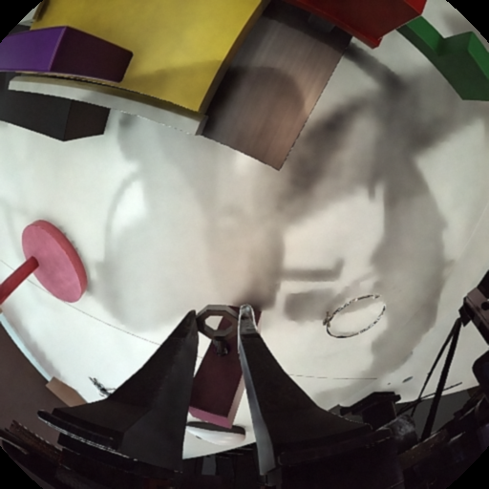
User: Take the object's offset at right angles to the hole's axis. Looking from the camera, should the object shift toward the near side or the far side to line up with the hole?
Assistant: Far side
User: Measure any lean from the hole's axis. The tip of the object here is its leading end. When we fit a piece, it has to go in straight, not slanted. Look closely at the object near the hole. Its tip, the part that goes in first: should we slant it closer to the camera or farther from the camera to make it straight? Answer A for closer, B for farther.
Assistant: B
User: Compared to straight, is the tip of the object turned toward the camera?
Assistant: Yes
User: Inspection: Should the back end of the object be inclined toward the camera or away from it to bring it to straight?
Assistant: The back end should be inclined 6° toward the camera.
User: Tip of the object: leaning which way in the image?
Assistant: Left
